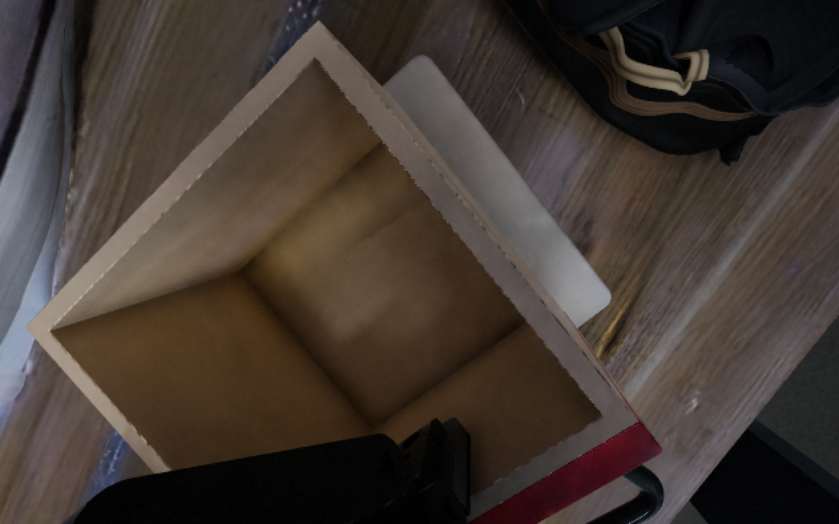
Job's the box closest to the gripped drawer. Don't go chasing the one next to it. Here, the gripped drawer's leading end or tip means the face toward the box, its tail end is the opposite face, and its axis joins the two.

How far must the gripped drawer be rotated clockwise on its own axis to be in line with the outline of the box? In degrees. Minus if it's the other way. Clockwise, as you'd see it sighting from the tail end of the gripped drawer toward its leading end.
0
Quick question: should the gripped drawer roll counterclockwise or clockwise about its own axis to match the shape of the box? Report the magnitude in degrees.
0°
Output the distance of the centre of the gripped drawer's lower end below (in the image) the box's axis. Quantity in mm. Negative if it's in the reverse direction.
4.5
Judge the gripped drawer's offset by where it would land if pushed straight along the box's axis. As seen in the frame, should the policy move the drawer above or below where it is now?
Above
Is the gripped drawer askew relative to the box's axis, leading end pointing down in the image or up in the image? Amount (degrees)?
down, 1°
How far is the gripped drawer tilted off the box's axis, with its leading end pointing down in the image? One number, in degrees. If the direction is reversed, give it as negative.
1
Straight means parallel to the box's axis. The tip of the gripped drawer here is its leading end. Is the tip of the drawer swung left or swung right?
It's swung right.
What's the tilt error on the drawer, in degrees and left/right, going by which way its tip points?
7° right
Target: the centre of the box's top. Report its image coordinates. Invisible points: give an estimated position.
(404, 279)
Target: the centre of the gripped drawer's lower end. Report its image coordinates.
(392, 295)
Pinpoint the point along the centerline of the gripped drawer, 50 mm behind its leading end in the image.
(360, 331)
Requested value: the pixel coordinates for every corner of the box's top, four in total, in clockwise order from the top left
(190, 260), (423, 47), (617, 299), (389, 467)
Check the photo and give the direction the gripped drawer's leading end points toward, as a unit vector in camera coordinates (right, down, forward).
[0.14, -0.18, 0.97]
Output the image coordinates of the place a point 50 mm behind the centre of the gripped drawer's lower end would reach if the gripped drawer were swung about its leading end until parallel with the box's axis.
(378, 335)
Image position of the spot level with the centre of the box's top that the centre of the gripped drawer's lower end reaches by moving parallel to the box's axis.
(394, 288)
